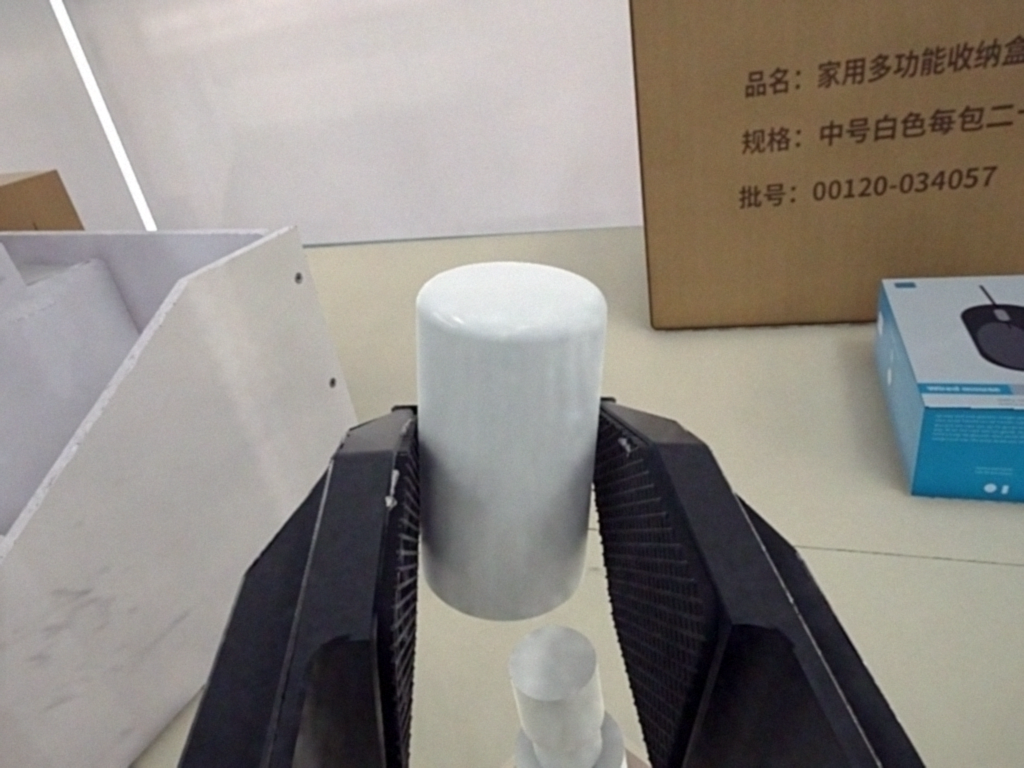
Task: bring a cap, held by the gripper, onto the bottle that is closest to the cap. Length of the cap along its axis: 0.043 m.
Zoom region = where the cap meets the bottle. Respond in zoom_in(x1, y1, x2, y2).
zoom_in(140, 120, 770, 750)
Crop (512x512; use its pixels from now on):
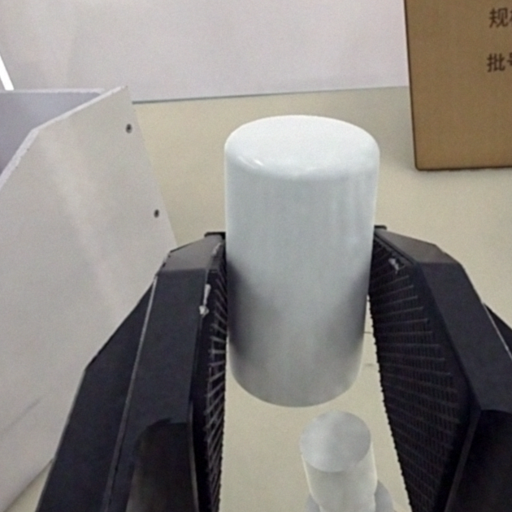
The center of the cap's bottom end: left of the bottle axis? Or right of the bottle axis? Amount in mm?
left, 4.3 mm
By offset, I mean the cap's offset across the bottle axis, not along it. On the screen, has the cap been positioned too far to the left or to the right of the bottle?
It has been positioned too far to the left.
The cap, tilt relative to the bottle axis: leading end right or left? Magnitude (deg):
left, 11.0°
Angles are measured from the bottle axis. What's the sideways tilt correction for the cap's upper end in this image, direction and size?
Left, 11.0°
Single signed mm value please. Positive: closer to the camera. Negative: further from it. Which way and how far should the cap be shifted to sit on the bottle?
0.9
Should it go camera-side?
Yes.
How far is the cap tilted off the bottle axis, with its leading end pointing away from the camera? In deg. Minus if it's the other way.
-0.6
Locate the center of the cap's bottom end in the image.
[295, 358]
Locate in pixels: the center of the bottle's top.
[334, 437]
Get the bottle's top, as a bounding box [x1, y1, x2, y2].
[298, 408, 370, 469]
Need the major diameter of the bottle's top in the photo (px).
73 px
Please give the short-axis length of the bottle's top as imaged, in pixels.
60 px
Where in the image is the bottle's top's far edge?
[328, 409]
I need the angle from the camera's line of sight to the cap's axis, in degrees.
48.4°
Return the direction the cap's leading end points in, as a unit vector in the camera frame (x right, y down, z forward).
[-0.03, 0.89, 0.46]
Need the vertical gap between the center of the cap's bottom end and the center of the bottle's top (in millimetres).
21.6 mm
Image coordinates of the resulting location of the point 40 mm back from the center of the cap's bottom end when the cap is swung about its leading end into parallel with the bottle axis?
[251, 158]
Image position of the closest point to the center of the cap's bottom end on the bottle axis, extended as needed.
[319, 356]
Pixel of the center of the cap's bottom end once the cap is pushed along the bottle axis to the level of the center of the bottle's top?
[312, 438]
